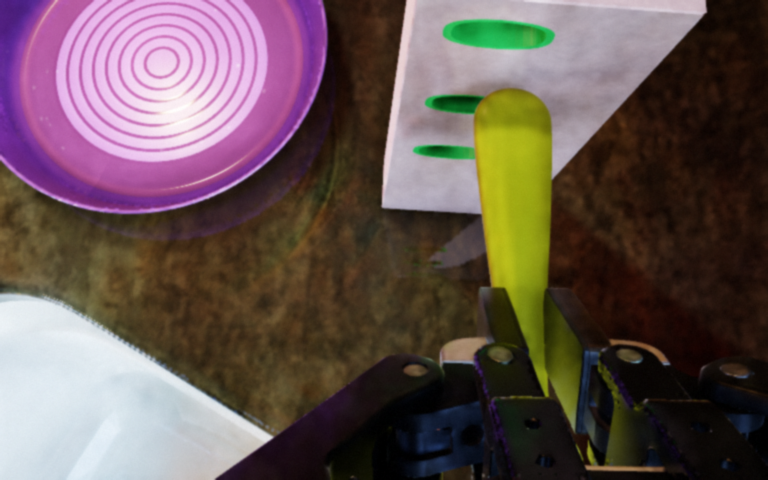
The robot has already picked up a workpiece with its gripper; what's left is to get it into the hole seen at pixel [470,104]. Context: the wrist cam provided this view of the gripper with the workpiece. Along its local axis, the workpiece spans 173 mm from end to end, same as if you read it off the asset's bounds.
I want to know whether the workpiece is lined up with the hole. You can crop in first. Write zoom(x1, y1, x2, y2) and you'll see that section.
zoom(320, 0, 740, 420)
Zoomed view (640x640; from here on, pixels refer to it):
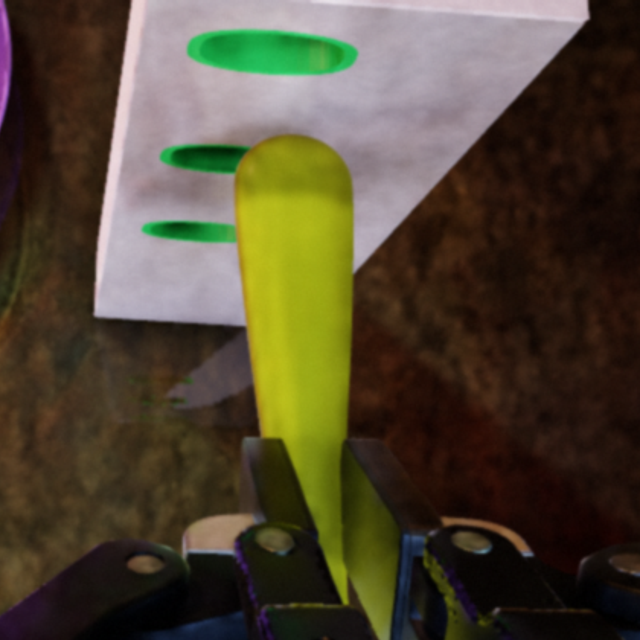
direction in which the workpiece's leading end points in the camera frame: [-0.01, -0.99, 0.14]
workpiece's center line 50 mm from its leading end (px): [299, 390]
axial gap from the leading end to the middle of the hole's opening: 4 mm

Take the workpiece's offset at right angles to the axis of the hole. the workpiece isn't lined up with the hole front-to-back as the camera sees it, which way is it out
forward, toward the camera

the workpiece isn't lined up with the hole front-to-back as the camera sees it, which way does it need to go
back, away from the camera

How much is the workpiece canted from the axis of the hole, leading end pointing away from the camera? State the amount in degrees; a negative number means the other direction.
-7.1
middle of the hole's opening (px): [228, 159]

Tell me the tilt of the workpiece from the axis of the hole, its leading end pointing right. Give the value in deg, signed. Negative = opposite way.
-1.9

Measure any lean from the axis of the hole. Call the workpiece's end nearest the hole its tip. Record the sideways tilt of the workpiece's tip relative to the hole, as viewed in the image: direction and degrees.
Left, 1.9°
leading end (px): [290, 135]
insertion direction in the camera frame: [0.05, -0.97, 0.25]
